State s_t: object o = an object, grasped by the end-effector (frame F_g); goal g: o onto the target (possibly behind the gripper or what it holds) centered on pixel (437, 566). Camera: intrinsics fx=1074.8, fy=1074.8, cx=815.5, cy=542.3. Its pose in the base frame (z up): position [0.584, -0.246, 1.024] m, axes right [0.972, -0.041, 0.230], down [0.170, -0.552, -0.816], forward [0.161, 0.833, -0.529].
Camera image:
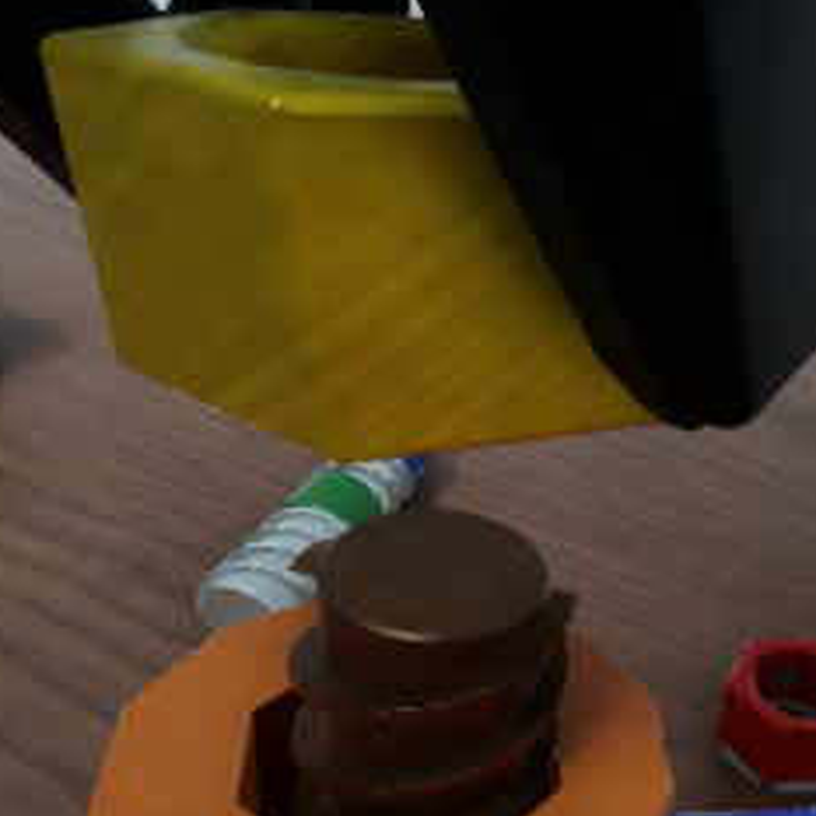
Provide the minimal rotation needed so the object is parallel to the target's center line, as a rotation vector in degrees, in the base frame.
[3, 8, 0]
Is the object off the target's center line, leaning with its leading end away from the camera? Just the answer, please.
no
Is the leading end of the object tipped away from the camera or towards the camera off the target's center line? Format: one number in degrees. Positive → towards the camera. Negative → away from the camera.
5
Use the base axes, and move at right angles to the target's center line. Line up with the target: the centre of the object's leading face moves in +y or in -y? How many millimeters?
5 mm +y
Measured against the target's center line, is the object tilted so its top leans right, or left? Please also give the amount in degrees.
7° left
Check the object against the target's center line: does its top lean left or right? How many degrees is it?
7° left
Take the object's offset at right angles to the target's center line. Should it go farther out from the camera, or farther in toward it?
Farther out from the camera, 5 mm.
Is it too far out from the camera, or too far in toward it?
Too far in toward the camera, 5 mm.
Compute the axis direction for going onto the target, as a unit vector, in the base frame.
[0.00, 0.00, -1.00]
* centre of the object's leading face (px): (457, 343)
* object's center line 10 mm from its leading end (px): (442, 167)
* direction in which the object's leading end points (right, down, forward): [-0.09, 0.86, 0.50]
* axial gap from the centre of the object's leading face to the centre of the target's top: 20 mm
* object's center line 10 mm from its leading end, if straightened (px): (467, 173)
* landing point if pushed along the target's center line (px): (441, 613)
